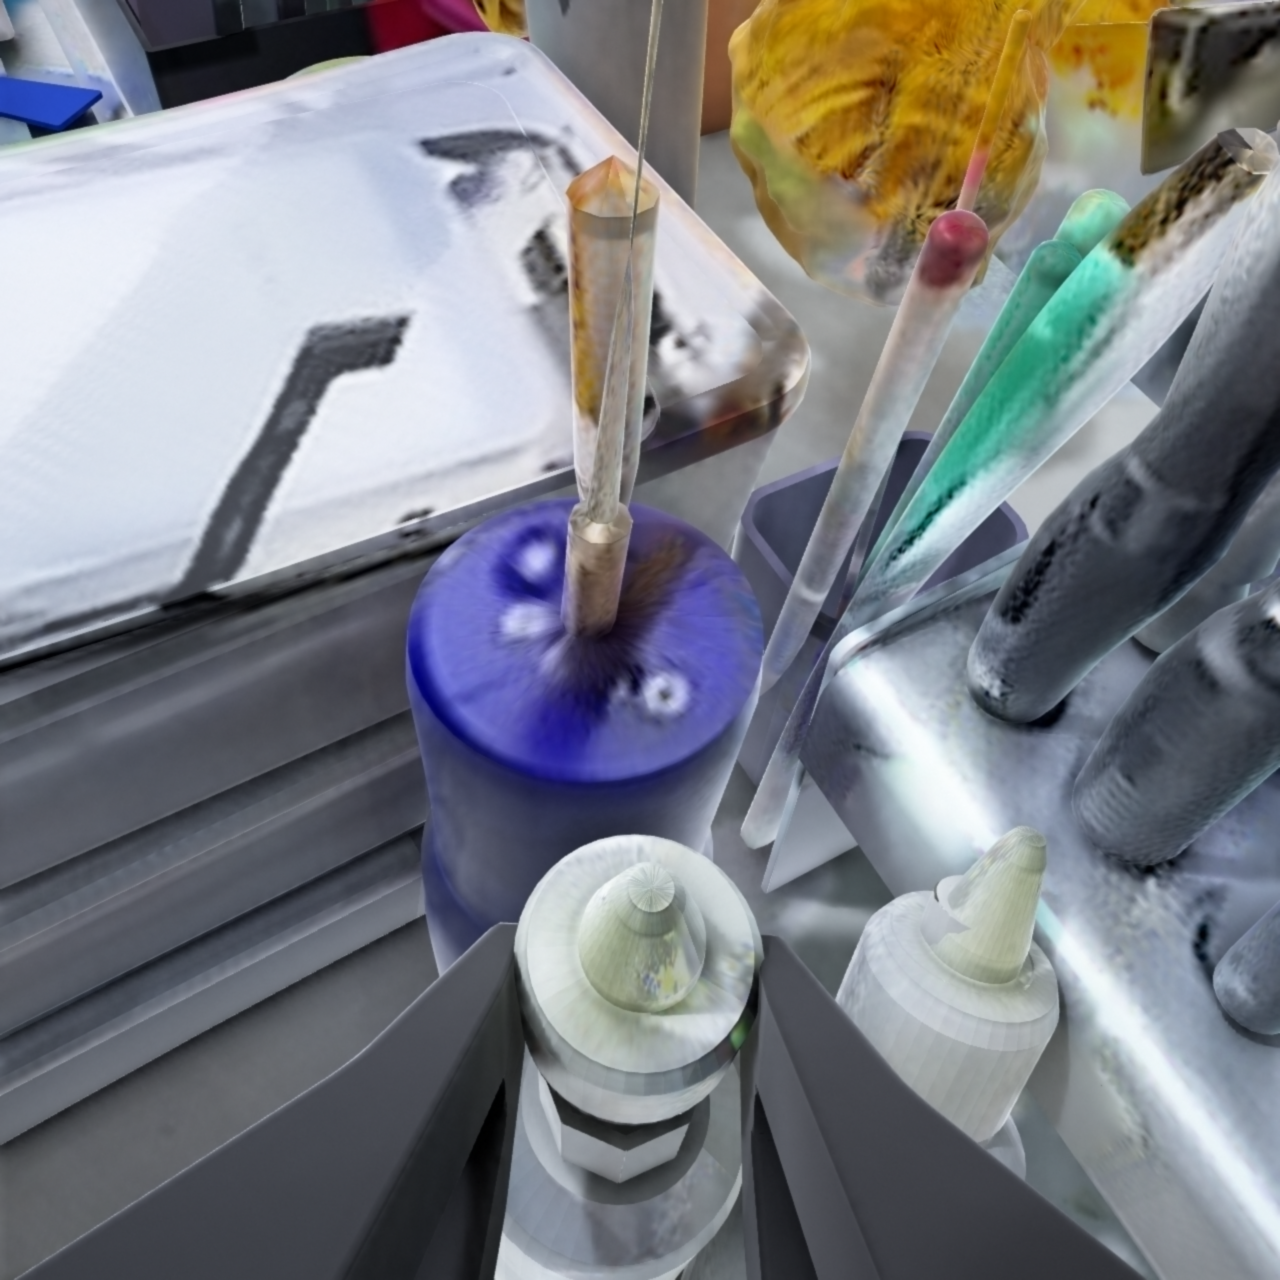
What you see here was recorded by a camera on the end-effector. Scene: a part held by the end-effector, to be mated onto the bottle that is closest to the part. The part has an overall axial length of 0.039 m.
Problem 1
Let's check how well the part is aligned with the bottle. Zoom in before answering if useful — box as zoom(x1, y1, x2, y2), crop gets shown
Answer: zoom(390, 710, 860, 1180)
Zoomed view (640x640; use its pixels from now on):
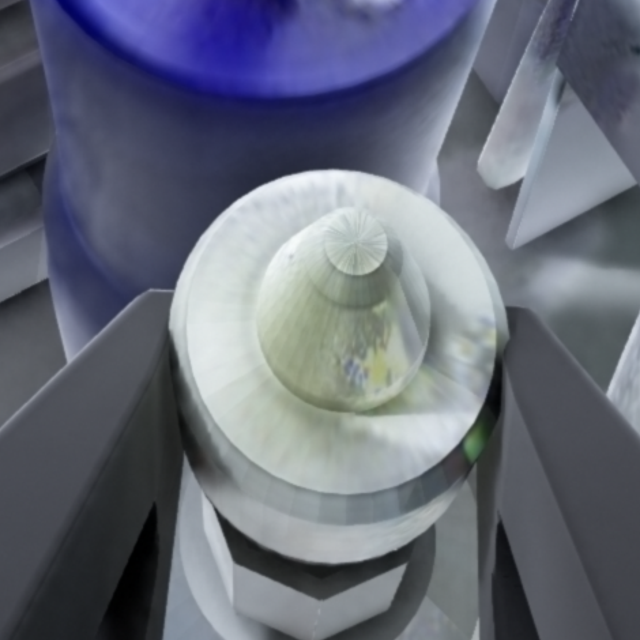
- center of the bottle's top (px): [319, 472]
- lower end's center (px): [326, 406]
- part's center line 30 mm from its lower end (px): [337, 284]
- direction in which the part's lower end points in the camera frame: [-0.03, 0.51, 0.86]
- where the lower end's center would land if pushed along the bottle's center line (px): [323, 423]
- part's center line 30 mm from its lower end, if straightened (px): [350, 256]
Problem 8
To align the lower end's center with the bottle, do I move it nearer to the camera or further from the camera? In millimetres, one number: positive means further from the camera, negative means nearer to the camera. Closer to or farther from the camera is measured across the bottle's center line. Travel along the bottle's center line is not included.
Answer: -4
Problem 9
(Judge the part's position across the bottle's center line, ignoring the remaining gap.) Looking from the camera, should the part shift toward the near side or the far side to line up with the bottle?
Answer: Near side
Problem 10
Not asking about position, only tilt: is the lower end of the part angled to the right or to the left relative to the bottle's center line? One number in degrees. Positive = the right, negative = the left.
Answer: +1
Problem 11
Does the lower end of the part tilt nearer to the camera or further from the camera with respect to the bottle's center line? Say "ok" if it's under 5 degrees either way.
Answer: ok
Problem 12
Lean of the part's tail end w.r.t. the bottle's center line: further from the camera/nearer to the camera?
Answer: nearer
